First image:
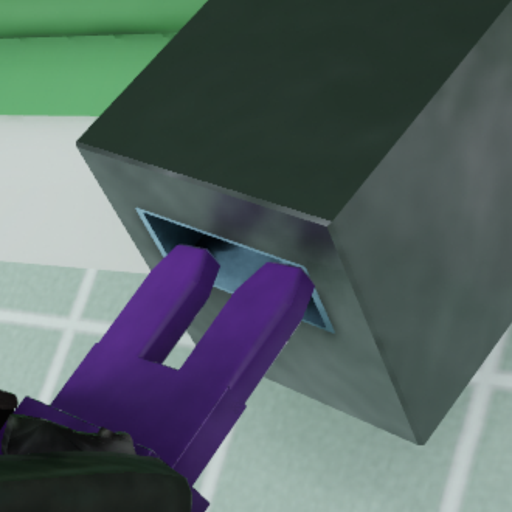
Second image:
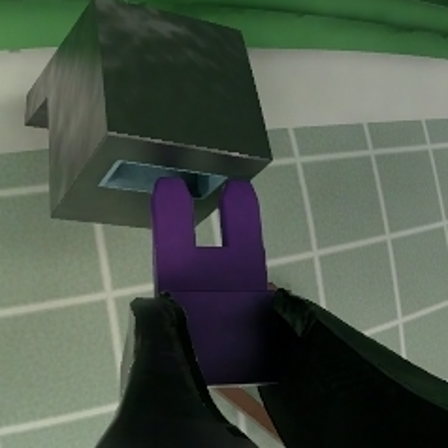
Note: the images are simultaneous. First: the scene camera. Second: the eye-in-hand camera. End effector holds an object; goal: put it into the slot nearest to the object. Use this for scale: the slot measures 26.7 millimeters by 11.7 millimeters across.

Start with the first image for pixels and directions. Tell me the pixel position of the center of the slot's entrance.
[231, 268]
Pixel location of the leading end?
[245, 261]
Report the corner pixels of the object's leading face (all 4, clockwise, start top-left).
[175, 239], [305, 264], [323, 286], [193, 259]
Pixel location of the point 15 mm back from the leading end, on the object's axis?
[173, 361]
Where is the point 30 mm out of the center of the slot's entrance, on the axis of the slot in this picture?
[82, 447]
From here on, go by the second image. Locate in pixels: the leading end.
[203, 180]
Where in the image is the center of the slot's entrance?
[163, 181]
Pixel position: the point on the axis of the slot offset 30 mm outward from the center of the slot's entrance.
[175, 302]
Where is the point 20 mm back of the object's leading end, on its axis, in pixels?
[210, 264]
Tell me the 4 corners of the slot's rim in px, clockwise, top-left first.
[121, 162], [223, 177], [200, 198], [103, 185]
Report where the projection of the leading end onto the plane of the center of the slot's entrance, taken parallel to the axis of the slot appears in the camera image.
[202, 172]
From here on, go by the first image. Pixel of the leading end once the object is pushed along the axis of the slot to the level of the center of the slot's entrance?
[256, 248]
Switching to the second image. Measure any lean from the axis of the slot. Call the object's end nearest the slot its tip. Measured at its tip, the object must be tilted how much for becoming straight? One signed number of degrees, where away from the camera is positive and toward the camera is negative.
+5°
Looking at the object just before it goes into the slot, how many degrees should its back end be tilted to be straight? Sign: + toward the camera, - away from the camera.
+5°
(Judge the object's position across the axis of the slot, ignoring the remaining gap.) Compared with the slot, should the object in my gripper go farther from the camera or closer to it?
It should go farther from the camera.
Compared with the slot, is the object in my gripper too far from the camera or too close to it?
It's too close to the camera.
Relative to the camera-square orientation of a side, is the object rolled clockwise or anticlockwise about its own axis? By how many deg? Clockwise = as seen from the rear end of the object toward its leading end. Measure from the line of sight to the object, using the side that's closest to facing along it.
19° clockwise
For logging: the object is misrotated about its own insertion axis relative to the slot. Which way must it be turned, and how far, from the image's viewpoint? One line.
clockwise 12 degrees
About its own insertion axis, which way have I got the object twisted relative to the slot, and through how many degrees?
Counterclockwise, through 12 degrees.
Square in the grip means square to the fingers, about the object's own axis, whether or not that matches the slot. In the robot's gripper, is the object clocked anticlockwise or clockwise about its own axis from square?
Anticlockwise
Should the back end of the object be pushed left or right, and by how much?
Right, 2°
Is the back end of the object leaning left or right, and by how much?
Left, 2°
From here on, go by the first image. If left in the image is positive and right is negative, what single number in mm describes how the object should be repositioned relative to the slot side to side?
+1 mm
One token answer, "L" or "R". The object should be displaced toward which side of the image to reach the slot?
L
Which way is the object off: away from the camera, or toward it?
toward
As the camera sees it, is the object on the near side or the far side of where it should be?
the near side
